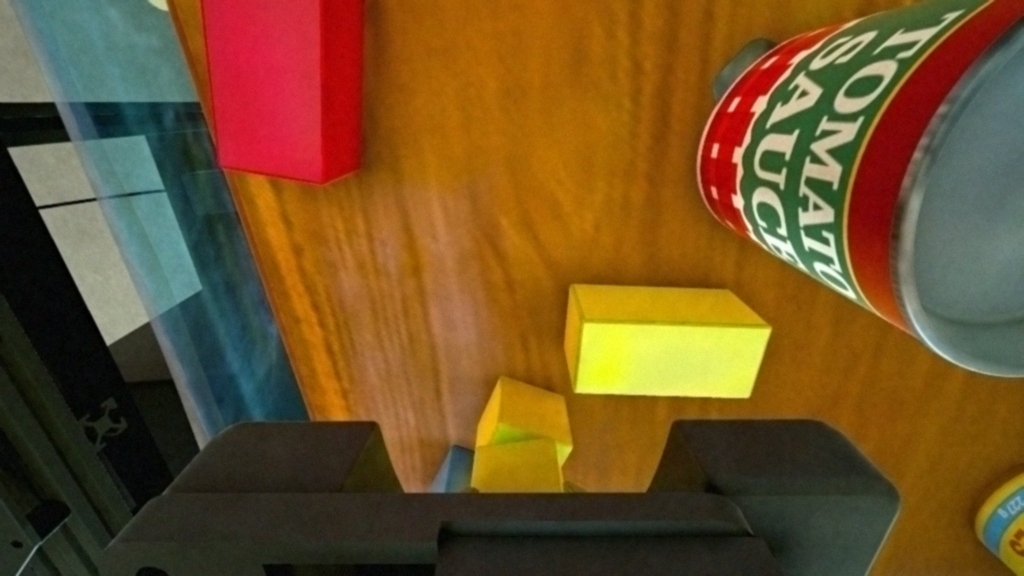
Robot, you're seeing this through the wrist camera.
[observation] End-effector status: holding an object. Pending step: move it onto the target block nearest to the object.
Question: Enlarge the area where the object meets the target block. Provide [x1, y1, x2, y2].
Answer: [460, 350, 650, 540]
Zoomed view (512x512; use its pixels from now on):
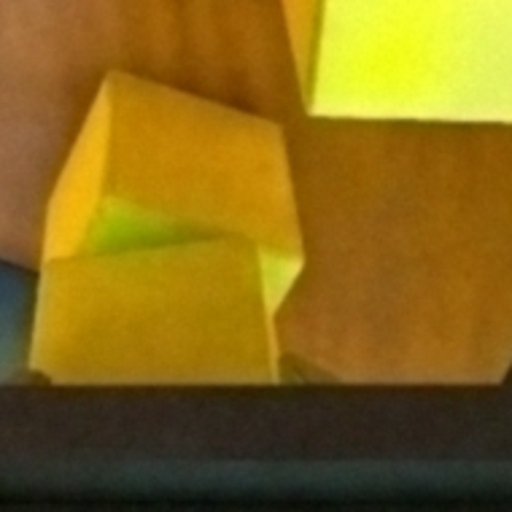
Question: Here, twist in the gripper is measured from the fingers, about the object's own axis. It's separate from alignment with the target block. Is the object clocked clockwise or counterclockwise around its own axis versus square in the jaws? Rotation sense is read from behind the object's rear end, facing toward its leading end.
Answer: counterclockwise
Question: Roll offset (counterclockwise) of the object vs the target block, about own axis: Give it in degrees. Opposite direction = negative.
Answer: 31.4
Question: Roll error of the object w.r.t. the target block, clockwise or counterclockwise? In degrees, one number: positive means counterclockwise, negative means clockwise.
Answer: 31.4
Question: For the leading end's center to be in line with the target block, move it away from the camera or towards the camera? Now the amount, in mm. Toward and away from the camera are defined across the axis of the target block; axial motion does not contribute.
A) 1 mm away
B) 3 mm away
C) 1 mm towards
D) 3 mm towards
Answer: D
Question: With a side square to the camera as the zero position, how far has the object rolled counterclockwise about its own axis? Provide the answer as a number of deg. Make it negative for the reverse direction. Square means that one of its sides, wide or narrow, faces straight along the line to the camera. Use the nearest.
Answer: 9.0
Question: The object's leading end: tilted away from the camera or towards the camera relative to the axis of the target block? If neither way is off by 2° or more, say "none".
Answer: none
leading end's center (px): (168, 326)
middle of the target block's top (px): (166, 306)
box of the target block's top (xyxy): [28, 196, 310, 406]
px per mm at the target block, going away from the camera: 5.5
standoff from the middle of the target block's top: 1 mm
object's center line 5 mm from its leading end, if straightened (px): (168, 356)
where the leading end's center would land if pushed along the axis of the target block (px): (167, 320)
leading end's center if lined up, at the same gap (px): (166, 312)
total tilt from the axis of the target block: 1.0°
